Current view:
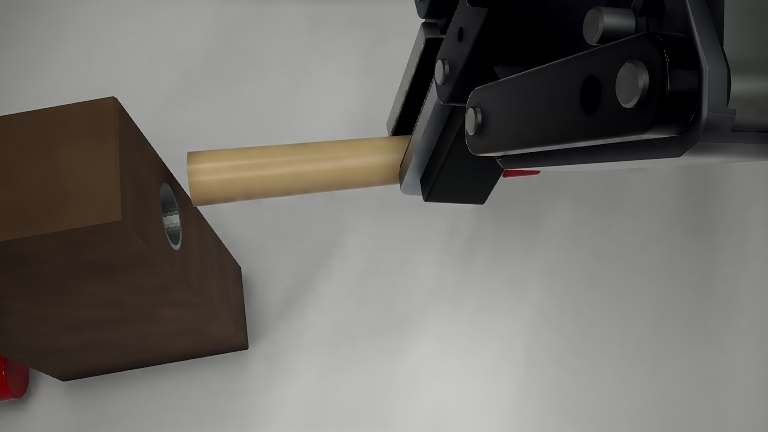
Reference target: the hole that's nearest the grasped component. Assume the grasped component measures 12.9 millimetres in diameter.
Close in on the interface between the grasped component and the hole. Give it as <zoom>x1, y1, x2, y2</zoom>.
<zoom>120, 0, 440, 320</zoom>
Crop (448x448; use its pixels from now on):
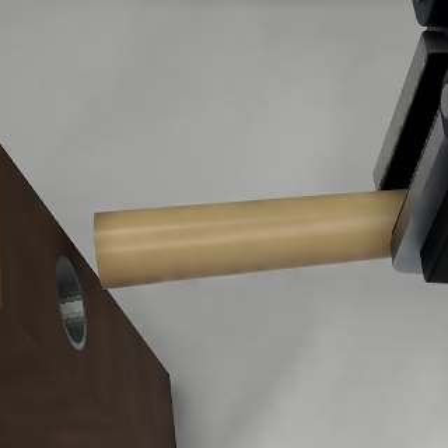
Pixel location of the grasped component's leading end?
[99, 251]
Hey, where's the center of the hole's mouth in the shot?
[71, 302]
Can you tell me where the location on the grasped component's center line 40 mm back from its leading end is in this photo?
[336, 228]
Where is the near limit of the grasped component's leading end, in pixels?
[95, 251]
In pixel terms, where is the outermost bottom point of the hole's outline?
[79, 343]
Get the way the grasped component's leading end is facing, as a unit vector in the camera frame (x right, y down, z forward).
[-0.99, 0.10, -0.12]
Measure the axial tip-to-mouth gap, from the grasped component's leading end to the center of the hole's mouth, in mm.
4.9 mm
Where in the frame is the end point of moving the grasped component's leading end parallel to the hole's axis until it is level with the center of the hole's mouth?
[71, 256]
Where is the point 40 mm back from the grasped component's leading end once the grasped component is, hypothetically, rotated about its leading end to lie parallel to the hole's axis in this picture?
[335, 209]
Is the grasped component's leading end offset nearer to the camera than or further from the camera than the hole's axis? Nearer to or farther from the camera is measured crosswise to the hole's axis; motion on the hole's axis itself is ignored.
Further
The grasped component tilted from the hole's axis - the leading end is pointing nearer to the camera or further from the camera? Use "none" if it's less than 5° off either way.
Nearer
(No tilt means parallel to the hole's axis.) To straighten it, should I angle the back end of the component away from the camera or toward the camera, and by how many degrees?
Toward the camera, 7 degrees
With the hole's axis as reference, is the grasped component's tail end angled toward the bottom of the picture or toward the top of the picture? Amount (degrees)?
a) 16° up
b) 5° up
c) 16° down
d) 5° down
d
